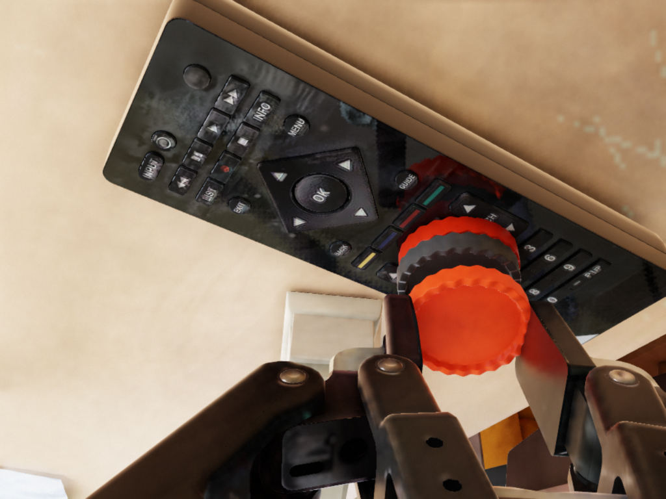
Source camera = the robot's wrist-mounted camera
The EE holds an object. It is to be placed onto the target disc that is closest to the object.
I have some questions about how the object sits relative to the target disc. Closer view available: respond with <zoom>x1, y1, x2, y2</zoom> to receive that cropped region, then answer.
<zoom>340, 140, 590, 390</zoom>
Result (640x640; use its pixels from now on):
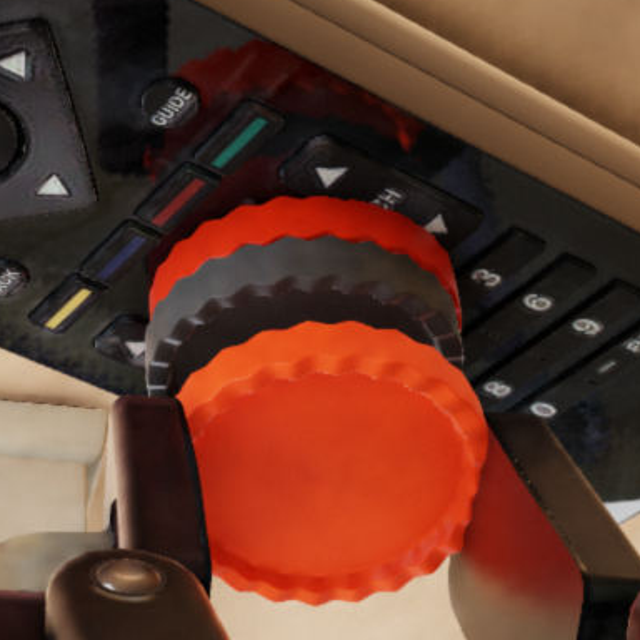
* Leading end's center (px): [318, 447]
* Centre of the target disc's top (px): [303, 381]
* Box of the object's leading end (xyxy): [156, 318, 484, 563]
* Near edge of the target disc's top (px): [291, 280]
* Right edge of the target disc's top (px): [466, 366]
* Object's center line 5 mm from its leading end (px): [324, 480]
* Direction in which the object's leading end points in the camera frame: [0.05, -0.58, 0.82]
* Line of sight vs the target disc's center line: 53.1°
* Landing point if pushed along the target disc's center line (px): [310, 380]

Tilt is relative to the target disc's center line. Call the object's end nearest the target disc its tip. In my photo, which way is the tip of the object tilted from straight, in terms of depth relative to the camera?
Away from the camera

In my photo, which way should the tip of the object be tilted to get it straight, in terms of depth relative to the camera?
Toward the camera

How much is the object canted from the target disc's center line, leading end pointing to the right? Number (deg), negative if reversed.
-2.4
